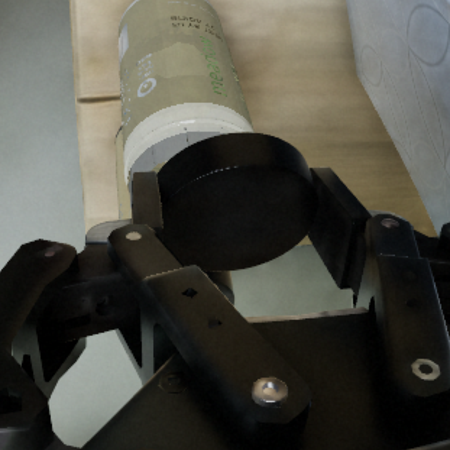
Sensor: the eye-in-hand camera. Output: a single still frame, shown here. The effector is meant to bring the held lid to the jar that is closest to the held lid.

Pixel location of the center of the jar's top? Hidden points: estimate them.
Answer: [197, 196]

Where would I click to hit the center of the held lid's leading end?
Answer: [230, 192]

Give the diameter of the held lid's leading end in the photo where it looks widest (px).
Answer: 163 px

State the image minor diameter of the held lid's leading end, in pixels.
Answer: 106 px

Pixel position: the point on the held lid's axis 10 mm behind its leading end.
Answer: [236, 217]

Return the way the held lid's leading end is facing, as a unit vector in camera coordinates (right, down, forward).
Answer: [-0.06, -0.73, 0.68]

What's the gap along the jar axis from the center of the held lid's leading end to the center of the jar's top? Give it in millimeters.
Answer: 5.8 mm

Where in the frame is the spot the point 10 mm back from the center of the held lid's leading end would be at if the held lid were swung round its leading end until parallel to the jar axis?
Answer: [236, 217]

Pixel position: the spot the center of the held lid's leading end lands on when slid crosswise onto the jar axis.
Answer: [200, 210]

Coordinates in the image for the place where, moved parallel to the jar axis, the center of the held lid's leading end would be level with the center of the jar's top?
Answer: [227, 178]

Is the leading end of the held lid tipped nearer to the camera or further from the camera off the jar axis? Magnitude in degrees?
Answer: further, 1.1°

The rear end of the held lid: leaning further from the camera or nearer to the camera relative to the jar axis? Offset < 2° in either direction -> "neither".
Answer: neither

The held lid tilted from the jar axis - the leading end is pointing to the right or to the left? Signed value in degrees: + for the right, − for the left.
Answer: -0.5

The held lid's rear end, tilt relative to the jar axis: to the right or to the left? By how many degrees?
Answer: right, 0.5°

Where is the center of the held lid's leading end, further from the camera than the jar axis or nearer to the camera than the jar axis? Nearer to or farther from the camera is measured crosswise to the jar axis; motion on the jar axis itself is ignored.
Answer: nearer

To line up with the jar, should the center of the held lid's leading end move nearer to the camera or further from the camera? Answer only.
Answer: further
